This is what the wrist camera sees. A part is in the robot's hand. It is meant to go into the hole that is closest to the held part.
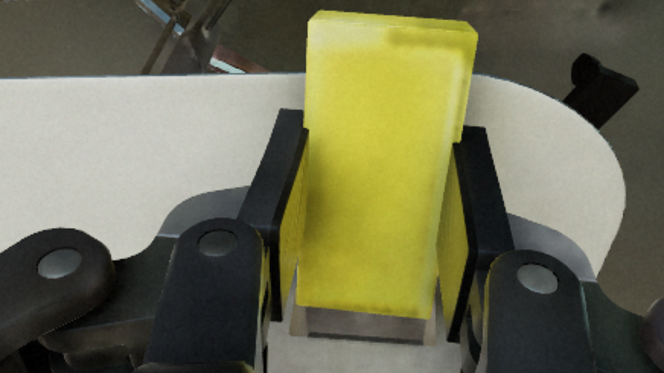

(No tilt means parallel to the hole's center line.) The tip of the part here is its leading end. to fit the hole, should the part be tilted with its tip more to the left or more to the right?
right

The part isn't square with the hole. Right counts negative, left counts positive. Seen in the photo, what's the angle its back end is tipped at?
-5°

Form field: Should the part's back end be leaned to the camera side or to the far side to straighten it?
The back end should be leaned 23° to the camera side.

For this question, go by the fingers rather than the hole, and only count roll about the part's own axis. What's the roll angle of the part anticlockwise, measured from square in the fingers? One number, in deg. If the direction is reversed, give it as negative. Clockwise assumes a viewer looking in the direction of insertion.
0

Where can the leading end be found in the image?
[364, 293]

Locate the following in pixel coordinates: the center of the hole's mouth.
[363, 305]

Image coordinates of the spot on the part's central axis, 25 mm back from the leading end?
[374, 194]

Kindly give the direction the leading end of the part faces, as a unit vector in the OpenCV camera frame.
[-0.06, 0.91, 0.42]

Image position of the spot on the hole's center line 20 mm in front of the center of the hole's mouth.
[364, 254]

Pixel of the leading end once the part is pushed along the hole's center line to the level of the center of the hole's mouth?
[364, 304]

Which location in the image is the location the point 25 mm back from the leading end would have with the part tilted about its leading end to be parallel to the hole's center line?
[364, 224]
